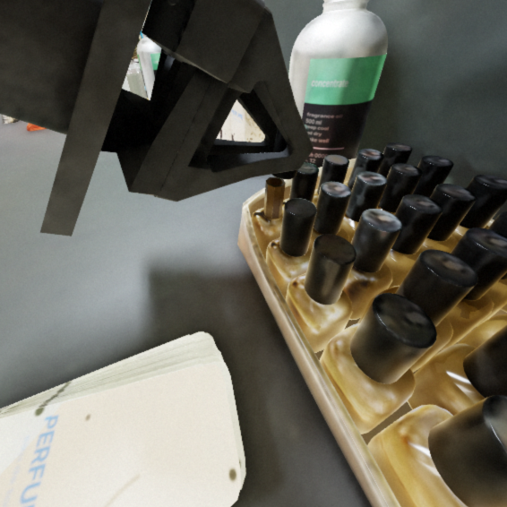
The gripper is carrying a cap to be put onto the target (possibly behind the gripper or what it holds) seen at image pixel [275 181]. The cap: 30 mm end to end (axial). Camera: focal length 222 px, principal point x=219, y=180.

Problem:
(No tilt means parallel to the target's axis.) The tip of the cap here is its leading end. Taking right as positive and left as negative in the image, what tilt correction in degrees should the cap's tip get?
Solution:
5.5°

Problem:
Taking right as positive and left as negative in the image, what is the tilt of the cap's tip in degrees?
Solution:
-5.5°

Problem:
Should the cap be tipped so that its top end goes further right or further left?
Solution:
left

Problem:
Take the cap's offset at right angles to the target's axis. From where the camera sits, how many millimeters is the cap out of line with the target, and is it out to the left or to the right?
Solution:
3.7 mm, to the right
